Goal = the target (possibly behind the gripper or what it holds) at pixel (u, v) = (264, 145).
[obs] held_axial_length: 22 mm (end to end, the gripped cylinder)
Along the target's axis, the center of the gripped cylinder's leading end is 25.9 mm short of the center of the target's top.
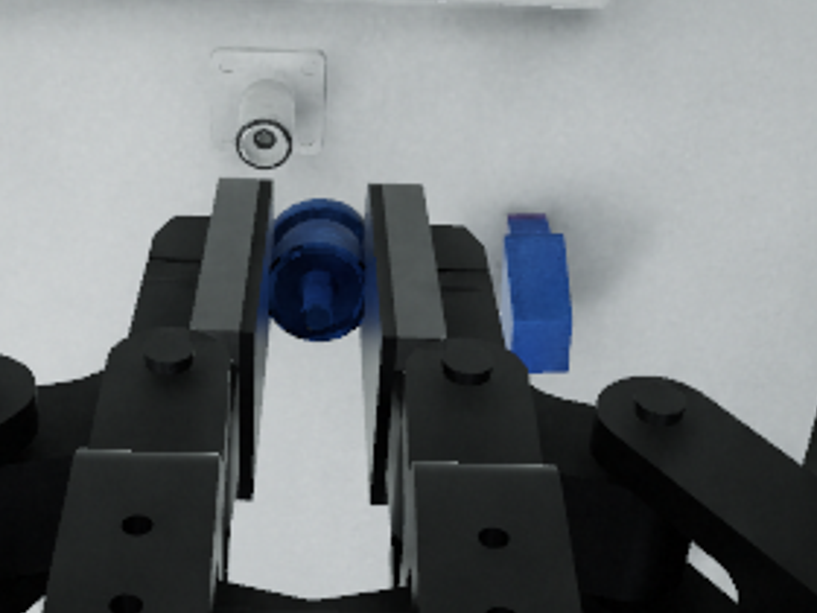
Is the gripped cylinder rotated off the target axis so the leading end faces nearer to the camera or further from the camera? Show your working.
If it were straight, the gripped cylinder would be seen about 30° from end-on
It's seen about 22° from end-on
Its back end leans 30 - 22 = 8° nearer to the camera, so its leading end points further from the camera
Answer: Further
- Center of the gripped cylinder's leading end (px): (319, 246)
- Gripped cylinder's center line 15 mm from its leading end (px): (318, 293)
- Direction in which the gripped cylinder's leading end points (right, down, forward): [0.01, -0.35, 0.94]
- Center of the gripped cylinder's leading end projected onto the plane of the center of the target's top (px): (320, 158)
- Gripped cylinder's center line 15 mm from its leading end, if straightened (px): (318, 308)
